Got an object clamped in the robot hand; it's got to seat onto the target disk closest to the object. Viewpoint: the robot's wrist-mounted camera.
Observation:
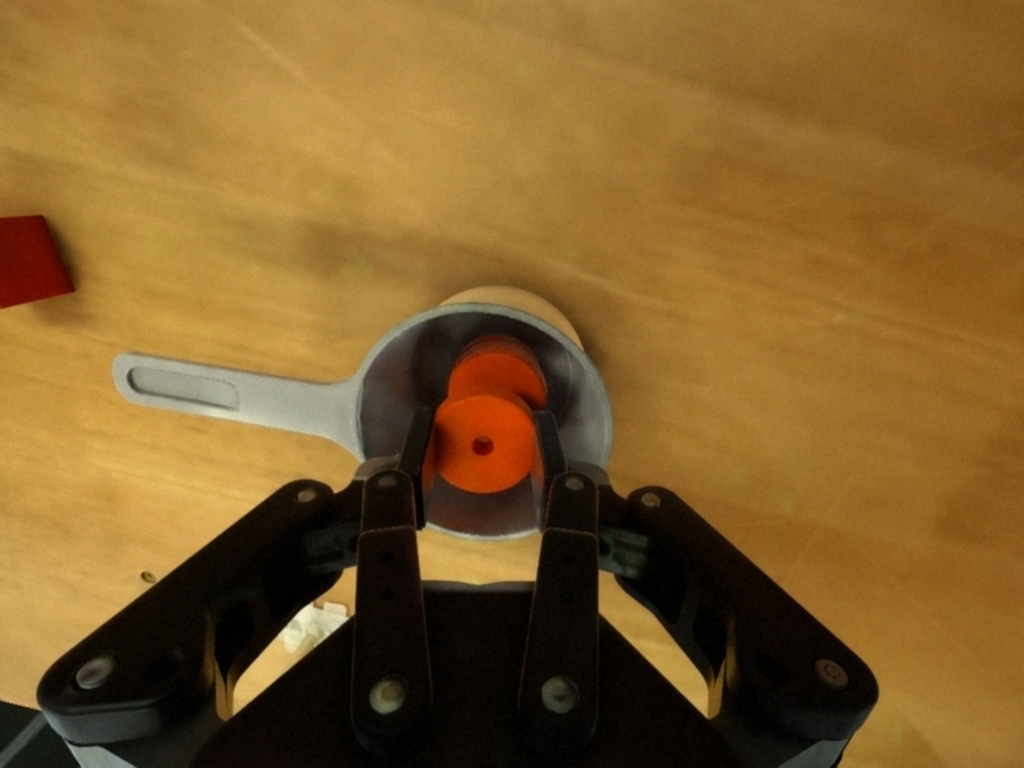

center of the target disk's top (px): (496, 400)
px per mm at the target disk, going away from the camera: 2.4
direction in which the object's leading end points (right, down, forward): [-0.03, -0.37, 0.93]
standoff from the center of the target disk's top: 15.0 mm
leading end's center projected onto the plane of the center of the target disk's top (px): (489, 414)
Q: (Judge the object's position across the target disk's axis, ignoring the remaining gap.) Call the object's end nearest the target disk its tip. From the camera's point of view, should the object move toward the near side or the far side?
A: Toward the near side.
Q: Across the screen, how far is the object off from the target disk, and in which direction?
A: 1.0 mm to the left
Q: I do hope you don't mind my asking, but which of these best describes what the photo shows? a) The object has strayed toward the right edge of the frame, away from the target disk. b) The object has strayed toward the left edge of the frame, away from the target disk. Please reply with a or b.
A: b
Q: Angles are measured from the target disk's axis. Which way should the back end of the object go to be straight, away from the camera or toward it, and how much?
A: Away from the camera, 2 degrees.
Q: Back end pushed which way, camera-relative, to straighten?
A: Away from the camera.
